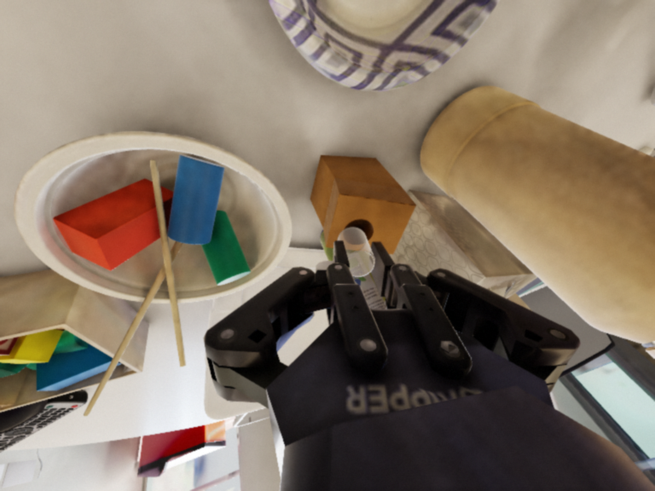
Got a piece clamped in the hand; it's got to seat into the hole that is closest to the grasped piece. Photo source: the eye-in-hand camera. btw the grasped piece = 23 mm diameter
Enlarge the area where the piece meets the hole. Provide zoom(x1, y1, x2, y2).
zoom(290, 180, 400, 290)
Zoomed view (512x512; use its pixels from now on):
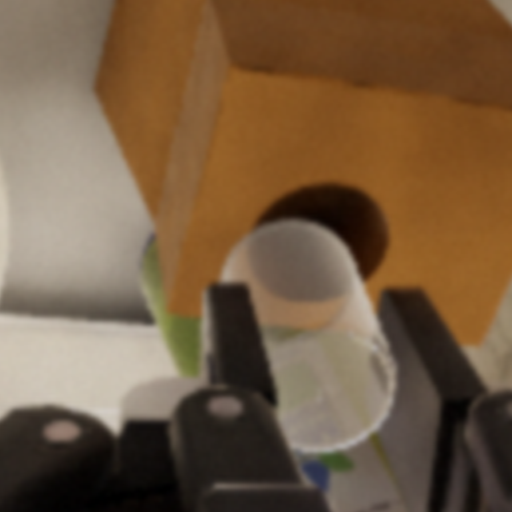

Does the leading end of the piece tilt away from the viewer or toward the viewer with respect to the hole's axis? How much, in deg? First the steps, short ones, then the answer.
Leading end at (287, 282)
30 mm back along its center line: (316, 368)
If it were straight, that would be at (322, 400)
The difference has a component of 29.5 px toward the viewer
At about 4.97 px/mm, that's 29.5 / 4.97 = 5.9 mm
Its tail end leans asin(5.9 / 30) = 11° that way, so its leading end points away from the viewer
So: Away, 11°

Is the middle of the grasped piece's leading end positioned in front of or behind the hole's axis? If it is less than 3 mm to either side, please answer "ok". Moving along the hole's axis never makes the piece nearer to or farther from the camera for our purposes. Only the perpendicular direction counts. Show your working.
Leading end at (287, 282), hole at (318, 245)
Gap along the axis ≈ 4.8 mm
Pushed straight in, it lands at (283, 266)
Its miss has a component of 9.0 px away from the viewer
Scale that way ≈ 4.64 px/mm
Offset = 9.0 / 4.64 = 1.9 mm
So: ok

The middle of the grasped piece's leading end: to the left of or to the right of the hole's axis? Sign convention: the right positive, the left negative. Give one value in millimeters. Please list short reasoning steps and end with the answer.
Leading end at (287, 282), hole at (318, 245)
Gap along the axis ≈ 4.8 mm
Pushed straight in, it lands at (283, 266)
Its miss has a component of 40.0 px to the left
Scale that way ≈ 5.83 px/mm
Offset = 40.0 / 5.83 = 6.9 mm
So: -6.9

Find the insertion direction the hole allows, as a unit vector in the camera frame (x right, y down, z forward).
[-0.09, -0.60, 0.79]

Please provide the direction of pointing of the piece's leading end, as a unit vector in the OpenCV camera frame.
[-0.05, -0.44, 0.90]

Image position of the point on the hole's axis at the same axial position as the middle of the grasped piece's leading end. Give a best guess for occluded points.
(324, 261)
